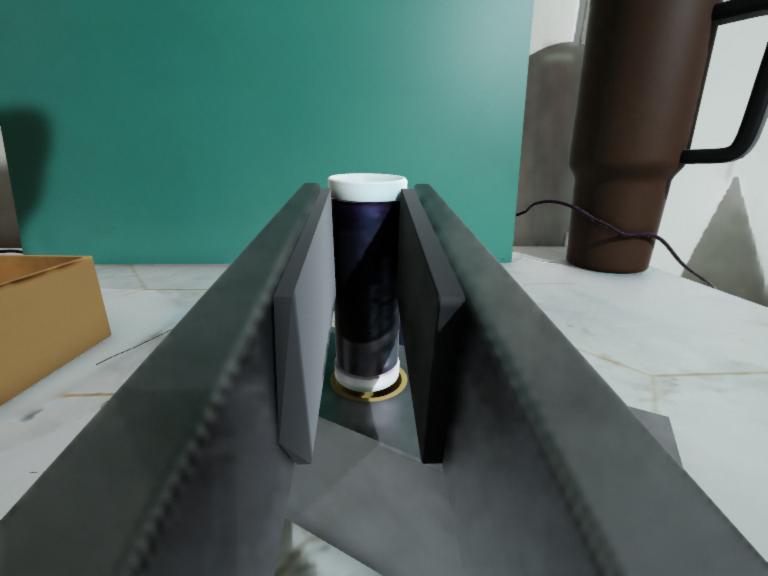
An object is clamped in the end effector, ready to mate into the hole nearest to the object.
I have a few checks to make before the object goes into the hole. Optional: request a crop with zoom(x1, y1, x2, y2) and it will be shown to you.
zoom(200, 140, 530, 470)
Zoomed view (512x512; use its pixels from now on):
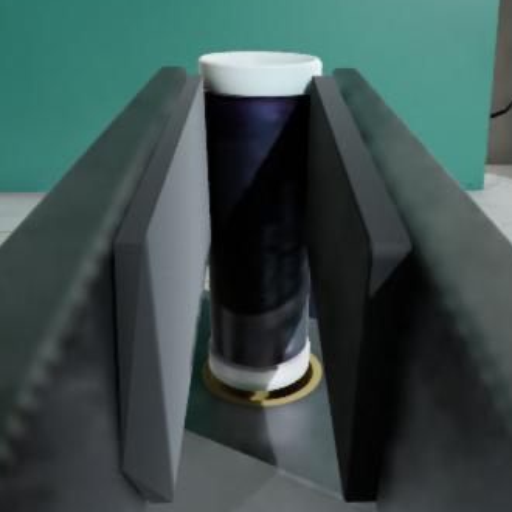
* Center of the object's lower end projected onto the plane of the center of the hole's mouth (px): [259, 369]
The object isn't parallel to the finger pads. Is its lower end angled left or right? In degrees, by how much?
0 deg
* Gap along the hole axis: 2.0 mm
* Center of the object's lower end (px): [259, 361]
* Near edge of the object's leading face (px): [259, 393]
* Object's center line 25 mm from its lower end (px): [259, 244]
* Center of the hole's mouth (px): [261, 369]
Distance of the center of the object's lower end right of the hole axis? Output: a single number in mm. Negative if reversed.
-0.5
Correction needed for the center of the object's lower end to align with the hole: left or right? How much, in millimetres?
0.5 mm right
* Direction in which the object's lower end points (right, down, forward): [-0.02, 0.92, 0.39]
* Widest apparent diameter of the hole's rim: 103 px
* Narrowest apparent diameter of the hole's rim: 57 px
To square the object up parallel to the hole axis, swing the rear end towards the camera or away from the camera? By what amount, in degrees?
4 deg away
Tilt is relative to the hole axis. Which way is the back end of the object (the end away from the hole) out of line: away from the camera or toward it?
Toward it
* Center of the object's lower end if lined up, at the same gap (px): [261, 360]
